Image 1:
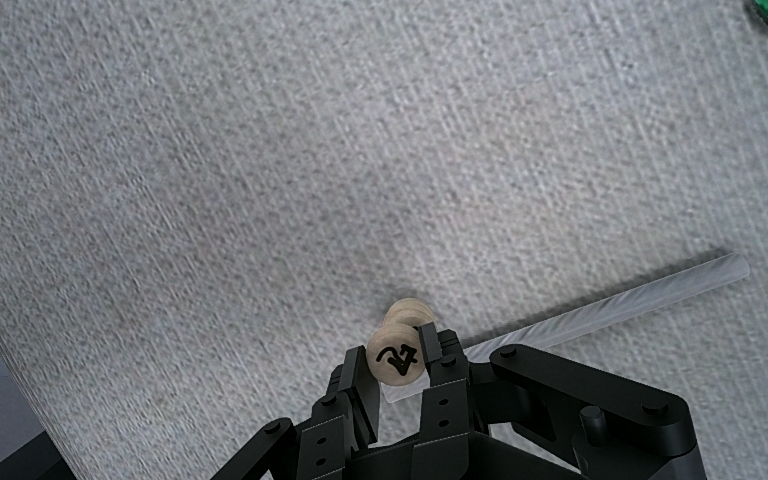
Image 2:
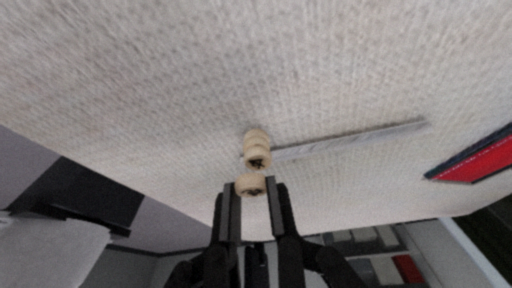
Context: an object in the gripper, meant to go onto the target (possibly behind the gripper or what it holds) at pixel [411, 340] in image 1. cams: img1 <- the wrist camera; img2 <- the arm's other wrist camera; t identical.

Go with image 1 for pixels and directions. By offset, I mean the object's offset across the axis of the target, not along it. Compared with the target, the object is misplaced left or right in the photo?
Left

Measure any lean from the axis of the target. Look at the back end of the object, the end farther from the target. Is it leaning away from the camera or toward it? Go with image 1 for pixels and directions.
Away

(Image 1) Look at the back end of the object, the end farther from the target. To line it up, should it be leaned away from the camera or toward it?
Toward it

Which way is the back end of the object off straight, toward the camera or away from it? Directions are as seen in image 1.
Away from the camera, by 7°.

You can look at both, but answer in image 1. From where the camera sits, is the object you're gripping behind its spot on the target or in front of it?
In front

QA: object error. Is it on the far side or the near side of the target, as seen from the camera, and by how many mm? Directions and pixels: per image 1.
Near side, 2.7 mm

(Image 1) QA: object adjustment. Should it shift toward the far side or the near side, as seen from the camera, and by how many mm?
Far side, 2.7 mm
